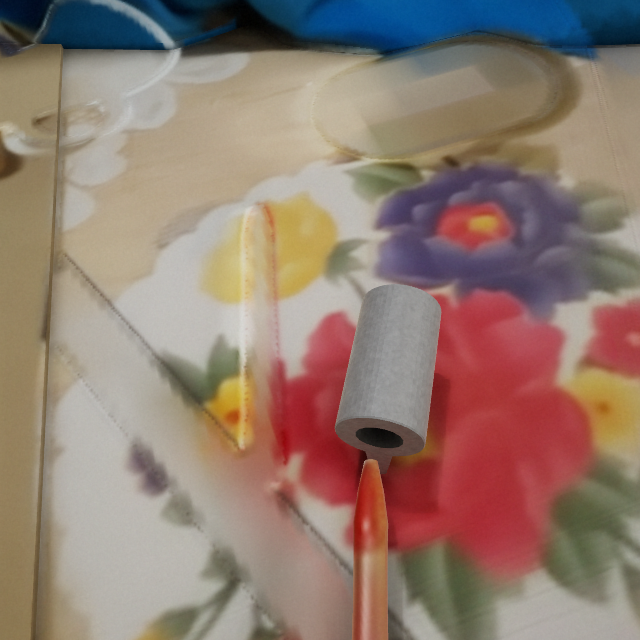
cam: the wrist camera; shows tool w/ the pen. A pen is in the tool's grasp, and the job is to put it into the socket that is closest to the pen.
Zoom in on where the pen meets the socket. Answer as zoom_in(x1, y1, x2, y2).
zoom_in(250, 400, 490, 640)
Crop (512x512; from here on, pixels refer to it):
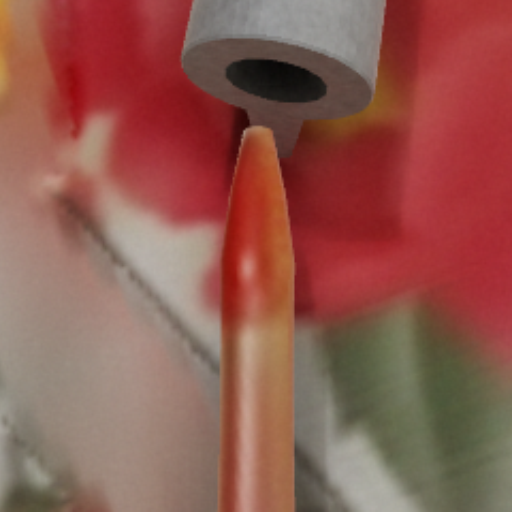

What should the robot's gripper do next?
Tilt the pen's rear end 9 deg left, pivoting on its leading end. Shift the pen 4.3 mm towards the camera. Then slide it straight in.
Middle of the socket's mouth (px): (275, 81)
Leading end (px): (258, 131)
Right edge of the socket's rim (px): (327, 91)
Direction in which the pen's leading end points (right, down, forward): [0.06, -0.81, 0.58]
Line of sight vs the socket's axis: 68 deg
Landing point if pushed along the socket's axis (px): (265, 90)
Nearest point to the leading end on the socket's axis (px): (268, 123)
